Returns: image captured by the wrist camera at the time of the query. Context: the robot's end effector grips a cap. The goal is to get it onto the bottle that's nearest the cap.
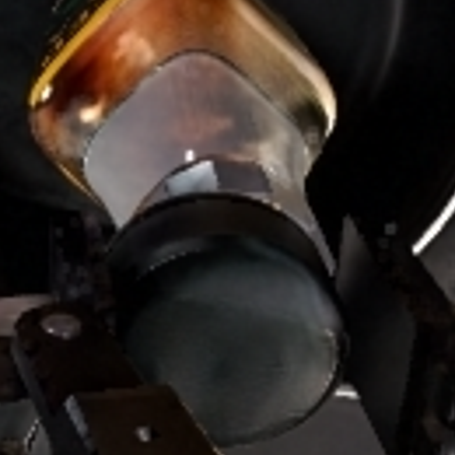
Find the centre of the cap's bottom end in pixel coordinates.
[211, 294]

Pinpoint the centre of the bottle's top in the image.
[233, 281]

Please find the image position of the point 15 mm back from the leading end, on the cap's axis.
[222, 338]

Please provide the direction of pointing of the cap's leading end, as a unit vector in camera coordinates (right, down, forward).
[0.01, -0.43, 0.90]

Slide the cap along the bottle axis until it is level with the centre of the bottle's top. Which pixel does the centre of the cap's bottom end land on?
[207, 278]

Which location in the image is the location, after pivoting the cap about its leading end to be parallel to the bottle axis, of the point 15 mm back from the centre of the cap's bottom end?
[221, 338]

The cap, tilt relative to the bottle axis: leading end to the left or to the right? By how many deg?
0°

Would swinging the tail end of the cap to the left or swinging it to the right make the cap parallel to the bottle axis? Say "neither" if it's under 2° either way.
neither

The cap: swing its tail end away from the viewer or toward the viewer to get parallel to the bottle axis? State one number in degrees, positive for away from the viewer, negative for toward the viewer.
-1

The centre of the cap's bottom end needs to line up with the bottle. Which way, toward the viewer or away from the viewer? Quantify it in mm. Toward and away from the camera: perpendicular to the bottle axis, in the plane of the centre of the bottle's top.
Away, 2 mm
